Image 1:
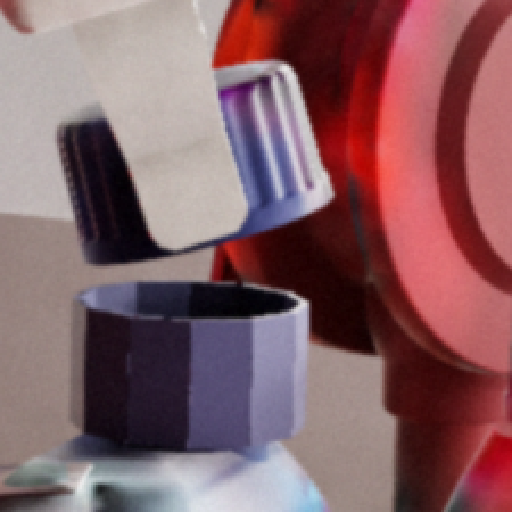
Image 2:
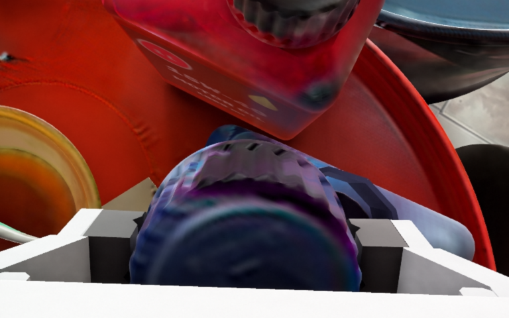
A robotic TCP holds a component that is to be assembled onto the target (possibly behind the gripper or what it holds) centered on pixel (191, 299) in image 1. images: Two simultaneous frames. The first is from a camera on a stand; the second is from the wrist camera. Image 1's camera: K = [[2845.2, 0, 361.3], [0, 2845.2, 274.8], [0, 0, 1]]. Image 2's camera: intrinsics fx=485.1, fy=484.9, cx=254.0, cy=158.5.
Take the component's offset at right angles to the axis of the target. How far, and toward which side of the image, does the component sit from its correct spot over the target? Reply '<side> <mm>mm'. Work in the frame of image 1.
right 2.7mm

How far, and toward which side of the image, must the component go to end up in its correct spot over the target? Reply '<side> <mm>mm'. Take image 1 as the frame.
left 2.7mm

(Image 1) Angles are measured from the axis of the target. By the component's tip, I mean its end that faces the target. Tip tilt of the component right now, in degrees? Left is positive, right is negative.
-16°

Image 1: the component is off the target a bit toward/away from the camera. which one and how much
away, 21.6 mm
